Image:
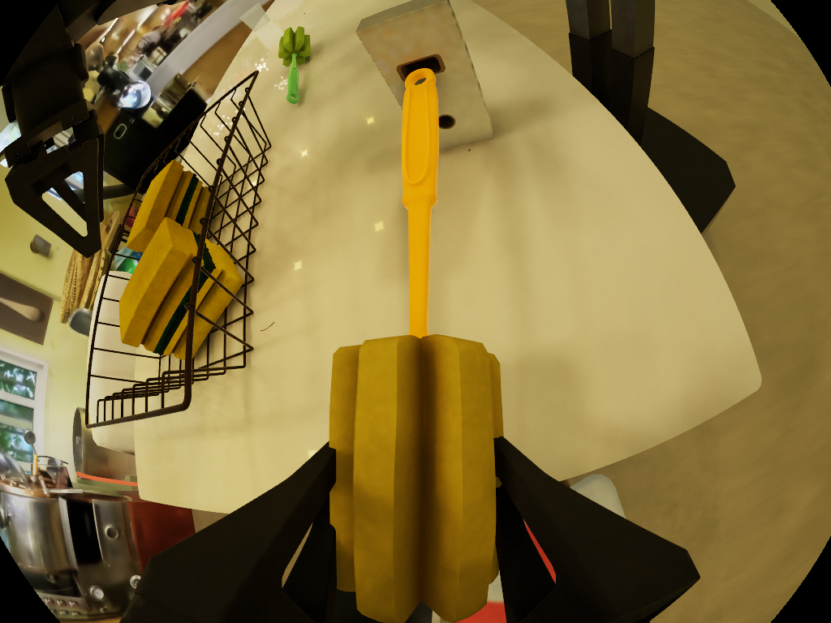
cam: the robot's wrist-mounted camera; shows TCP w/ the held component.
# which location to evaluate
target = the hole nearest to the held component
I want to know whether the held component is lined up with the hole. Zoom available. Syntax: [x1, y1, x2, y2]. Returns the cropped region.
[370, 20, 490, 140]
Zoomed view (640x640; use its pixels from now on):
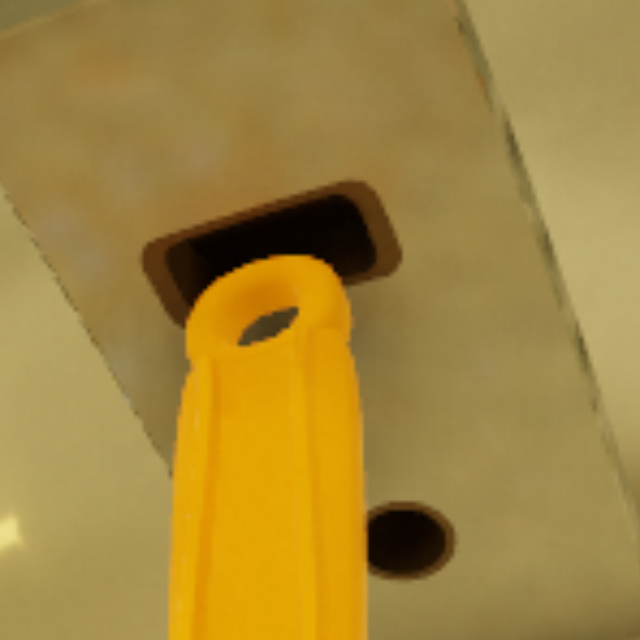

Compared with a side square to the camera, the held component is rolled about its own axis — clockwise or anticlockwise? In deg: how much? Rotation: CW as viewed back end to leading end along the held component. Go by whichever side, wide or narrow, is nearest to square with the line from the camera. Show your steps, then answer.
Across its leading end, its midline runs from (227, 288) to (309, 264)
Square to the camera, that would run from (224, 276) to (311, 276)
So it's rolled about 22° anticlockwise
=> anticlockwise, 22 degrees

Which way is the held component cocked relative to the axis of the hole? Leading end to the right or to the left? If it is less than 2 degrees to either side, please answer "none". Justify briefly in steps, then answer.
Leading end at (268, 276)
50 mm back along its center line: (266, 527)
If it were straight, that would be at (262, 526)
The difference has a component of 4.3 px to the right
At about 10.74 px/mm, that's 4.3 / 10.74 = 0.4 mm
Its back end leans asin(0.4 / 50) = 0° that way
=> none

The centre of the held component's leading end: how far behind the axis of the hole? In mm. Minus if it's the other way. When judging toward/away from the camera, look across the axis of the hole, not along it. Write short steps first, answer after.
Leading end at (268, 276), hole at (270, 256)
Gap along the axis ≈ 1.4 mm
Pushed straight in, it lands at (268, 270)
Its miss has a component of 14.4 px away from the viewer
Scale that way ≈ 7.1 px/mm
Offset = 14.4 / 7.1 = 2.0 mm
=> 2.0
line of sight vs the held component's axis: 30 degrees
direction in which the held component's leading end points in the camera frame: [0.01, -0.95, 0.31]
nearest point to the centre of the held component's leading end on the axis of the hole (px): (270, 262)
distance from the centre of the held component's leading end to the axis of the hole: 2.0 mm
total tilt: 0 degrees
